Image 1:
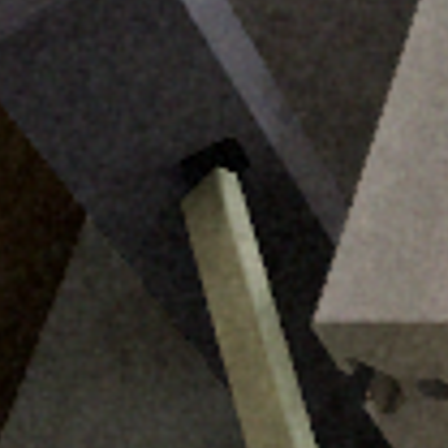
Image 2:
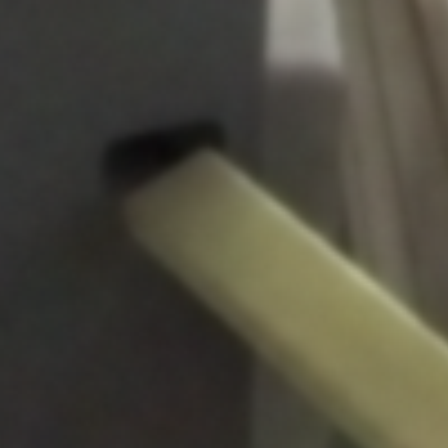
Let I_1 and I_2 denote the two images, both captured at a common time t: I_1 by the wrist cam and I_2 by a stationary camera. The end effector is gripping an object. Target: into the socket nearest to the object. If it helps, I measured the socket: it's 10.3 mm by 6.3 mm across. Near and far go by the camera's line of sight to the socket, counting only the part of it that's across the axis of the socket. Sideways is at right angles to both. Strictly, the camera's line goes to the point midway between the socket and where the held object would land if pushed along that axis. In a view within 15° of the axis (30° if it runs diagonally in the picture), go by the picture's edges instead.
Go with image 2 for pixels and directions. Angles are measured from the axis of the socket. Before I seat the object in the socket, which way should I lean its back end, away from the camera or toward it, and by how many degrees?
Toward the camera, by 4 degrees.

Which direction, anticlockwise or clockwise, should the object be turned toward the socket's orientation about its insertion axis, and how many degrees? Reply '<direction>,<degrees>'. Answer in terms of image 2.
clockwise,24

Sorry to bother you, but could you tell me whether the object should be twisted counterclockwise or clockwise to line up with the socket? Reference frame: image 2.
Clockwise

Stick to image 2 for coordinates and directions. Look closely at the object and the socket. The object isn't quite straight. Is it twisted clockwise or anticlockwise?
anticlockwise

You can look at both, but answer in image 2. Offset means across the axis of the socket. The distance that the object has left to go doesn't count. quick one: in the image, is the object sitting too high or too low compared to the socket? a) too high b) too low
b

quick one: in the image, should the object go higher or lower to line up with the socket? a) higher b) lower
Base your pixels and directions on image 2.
a

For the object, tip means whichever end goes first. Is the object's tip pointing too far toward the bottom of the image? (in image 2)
No

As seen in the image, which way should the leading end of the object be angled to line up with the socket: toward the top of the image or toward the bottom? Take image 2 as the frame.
bottom
